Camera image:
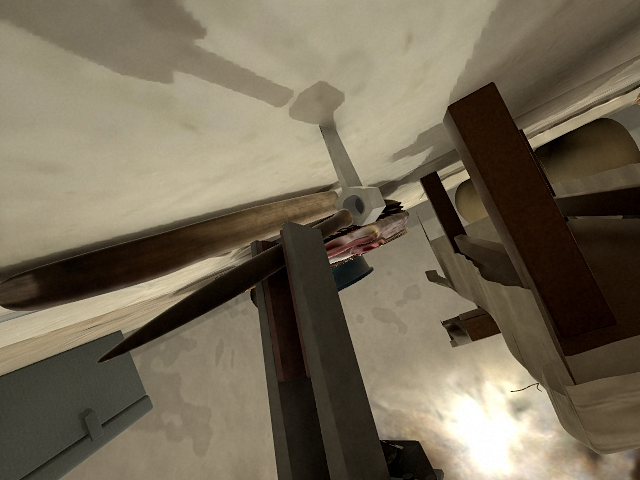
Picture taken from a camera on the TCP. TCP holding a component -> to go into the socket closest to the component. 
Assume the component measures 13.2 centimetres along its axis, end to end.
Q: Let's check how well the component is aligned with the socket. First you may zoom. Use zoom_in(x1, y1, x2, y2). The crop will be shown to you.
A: zoom_in(290, 170, 390, 270)
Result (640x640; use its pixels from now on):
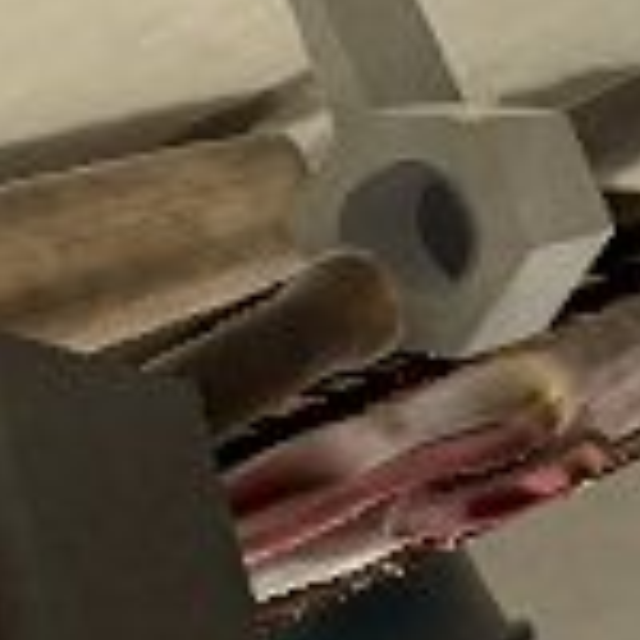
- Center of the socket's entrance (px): (404, 233)
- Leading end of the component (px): (352, 305)
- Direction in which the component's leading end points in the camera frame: [0.47, -0.30, 0.83]
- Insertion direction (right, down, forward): [0.53, -0.18, 0.83]
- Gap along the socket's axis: 7.5 mm
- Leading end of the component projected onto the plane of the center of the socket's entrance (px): (387, 296)
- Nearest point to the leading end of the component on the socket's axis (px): (369, 240)
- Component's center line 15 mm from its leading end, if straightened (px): (274, 326)
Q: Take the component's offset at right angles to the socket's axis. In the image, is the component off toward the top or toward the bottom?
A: Bottom
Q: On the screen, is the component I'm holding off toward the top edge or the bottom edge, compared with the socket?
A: bottom
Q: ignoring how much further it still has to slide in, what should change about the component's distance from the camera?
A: make it closer
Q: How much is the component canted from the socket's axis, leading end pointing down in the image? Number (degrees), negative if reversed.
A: -7
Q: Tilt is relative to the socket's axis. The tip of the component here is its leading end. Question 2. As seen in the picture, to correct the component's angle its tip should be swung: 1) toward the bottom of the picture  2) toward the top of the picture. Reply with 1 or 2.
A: 1
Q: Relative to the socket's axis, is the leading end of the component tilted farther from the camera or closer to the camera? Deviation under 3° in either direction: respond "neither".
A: neither
